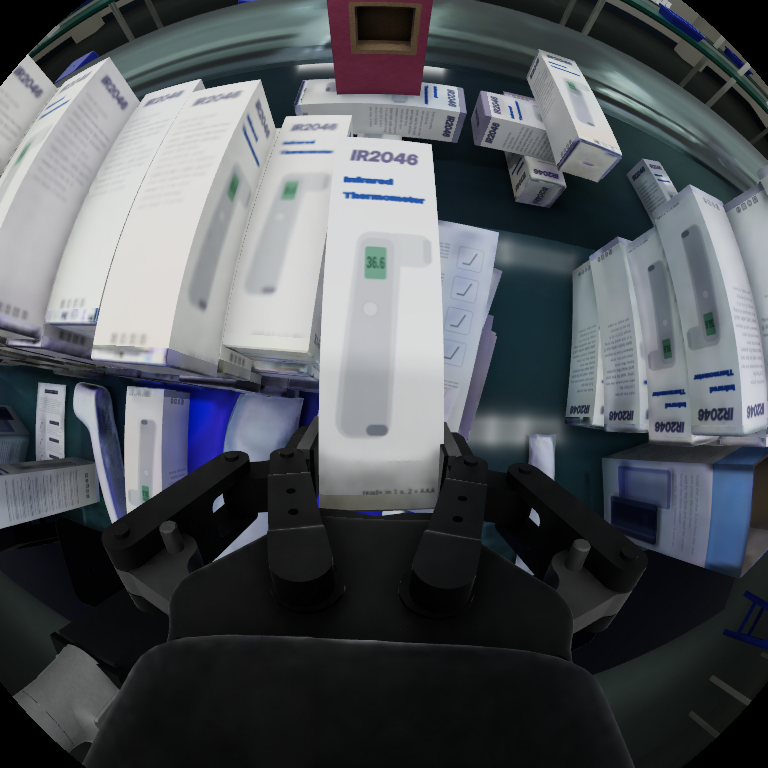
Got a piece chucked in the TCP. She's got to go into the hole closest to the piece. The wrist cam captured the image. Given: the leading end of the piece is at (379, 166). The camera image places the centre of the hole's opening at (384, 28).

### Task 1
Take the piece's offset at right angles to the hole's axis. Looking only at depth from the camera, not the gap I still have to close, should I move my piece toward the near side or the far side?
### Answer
Toward the near side.

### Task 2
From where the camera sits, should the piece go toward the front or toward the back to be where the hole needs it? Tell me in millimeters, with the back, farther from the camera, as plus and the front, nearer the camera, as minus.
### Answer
-10.3 mm

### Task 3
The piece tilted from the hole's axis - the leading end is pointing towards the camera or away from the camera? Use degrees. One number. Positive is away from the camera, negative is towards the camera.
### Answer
-1

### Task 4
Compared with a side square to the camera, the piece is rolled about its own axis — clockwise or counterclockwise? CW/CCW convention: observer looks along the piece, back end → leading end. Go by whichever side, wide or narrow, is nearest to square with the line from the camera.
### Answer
clockwise

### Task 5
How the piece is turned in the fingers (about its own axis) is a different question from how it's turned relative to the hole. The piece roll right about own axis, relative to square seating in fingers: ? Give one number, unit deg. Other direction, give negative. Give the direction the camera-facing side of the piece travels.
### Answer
6

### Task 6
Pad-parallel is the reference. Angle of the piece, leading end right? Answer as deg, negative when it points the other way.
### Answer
-2

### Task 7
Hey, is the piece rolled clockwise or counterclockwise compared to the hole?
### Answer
clockwise

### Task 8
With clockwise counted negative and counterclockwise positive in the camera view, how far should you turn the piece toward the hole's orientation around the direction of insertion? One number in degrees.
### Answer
+6°
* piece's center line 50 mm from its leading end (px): (378, 241)
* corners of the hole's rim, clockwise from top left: (354, 6), (415, 7), (411, 51), (356, 50)
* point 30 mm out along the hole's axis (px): (383, 42)
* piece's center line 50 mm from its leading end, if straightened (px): (377, 240)
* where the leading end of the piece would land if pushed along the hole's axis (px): (384, 38)
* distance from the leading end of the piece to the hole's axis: 10.3 mm
